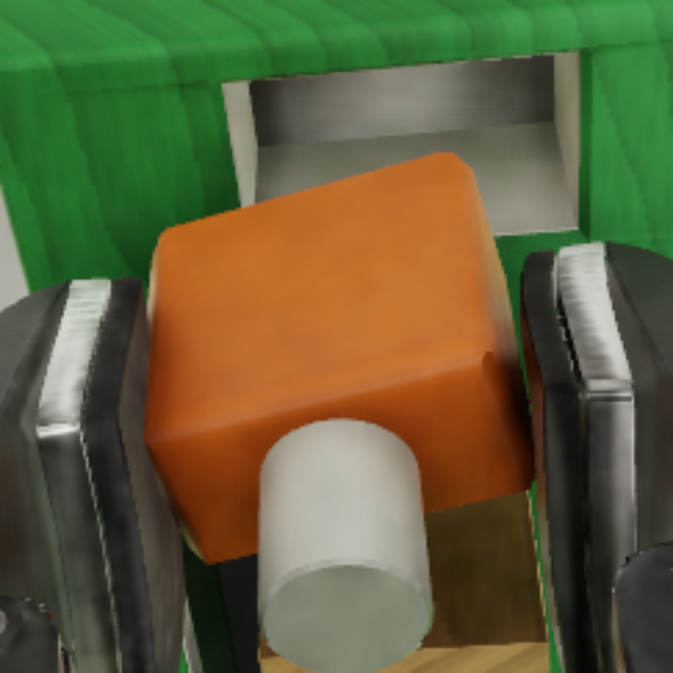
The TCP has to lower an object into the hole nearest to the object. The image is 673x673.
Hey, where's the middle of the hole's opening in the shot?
[406, 164]
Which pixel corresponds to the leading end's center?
[328, 250]
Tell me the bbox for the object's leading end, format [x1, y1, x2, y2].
[152, 137, 500, 353]
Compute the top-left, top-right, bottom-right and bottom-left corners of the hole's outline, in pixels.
[216, 85], [584, 52], [583, 238], [245, 264]
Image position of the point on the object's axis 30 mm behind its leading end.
[342, 545]
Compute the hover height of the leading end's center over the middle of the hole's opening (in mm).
5.7 mm
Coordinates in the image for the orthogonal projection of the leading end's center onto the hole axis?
[409, 209]
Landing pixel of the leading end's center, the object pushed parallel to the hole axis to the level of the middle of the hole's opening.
[328, 205]
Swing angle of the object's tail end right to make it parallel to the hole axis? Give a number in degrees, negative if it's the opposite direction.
-1.5
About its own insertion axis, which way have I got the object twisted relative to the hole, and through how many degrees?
Counterclockwise, through 11.9 degrees.
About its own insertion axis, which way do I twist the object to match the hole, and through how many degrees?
Clockwise, through 11.9 degrees.
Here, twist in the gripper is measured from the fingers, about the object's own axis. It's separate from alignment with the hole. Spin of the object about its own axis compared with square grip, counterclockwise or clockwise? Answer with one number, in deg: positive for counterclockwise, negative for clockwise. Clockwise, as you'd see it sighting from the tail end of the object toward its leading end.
13.4
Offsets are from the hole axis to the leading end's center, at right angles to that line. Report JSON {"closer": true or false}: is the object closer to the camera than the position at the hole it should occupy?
{"closer": false}
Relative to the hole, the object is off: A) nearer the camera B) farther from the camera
B
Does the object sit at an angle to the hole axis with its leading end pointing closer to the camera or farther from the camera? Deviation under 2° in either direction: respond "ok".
ok
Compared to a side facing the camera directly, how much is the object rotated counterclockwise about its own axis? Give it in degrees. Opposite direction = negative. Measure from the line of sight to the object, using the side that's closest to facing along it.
15.2
